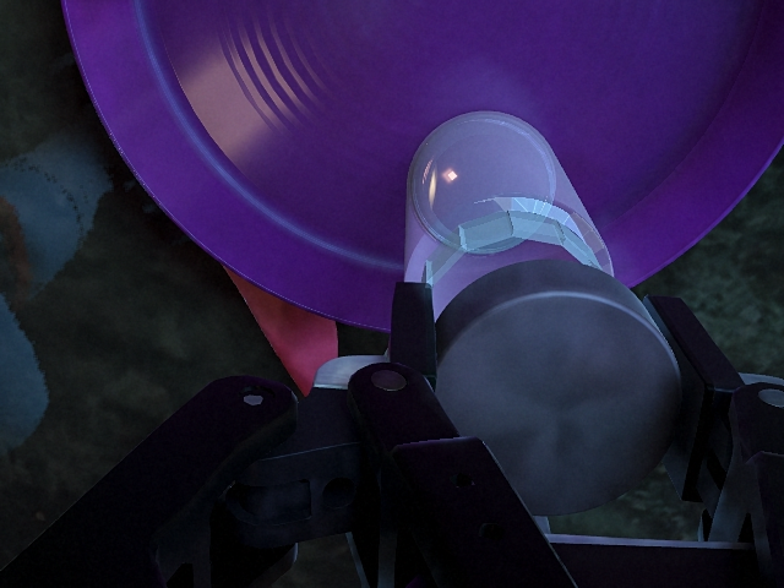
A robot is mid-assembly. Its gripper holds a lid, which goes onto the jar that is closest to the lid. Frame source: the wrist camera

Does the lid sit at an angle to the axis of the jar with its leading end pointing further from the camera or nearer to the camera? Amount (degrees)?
1 degree further
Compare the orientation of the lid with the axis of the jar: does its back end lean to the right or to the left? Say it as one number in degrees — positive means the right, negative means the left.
+1
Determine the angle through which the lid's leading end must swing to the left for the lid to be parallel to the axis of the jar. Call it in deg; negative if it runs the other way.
-1
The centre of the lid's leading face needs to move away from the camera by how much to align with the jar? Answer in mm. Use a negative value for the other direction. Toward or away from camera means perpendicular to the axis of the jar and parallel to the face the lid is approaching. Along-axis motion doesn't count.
-6.0
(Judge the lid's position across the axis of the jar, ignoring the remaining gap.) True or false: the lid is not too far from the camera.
False
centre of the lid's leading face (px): (540, 369)
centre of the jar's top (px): (515, 323)
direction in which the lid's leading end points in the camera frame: [0.01, -0.38, 0.92]
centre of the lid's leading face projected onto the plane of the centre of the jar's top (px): (534, 347)
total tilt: 1 degree
